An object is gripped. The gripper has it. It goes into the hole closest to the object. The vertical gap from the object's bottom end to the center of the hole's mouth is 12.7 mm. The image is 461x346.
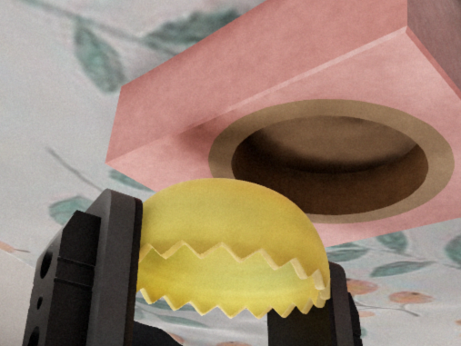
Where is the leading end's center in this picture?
(227, 201)
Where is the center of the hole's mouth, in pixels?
(326, 172)
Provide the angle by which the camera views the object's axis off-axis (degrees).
66°
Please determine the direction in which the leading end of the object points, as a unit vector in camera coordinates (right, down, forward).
[0.10, -0.93, 0.35]
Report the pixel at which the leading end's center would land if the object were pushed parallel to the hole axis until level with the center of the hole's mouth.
(233, 153)
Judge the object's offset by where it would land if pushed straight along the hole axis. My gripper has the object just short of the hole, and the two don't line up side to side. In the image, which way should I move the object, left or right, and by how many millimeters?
Right, 22.4 mm
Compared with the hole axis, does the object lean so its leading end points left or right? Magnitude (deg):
left, 1°
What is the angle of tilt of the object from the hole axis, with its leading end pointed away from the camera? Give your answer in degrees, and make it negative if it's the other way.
-3
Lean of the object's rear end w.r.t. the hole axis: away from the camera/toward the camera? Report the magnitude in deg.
away, 3°
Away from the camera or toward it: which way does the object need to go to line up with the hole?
away
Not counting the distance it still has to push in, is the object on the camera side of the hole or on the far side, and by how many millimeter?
On the camera side, 5.7 mm.
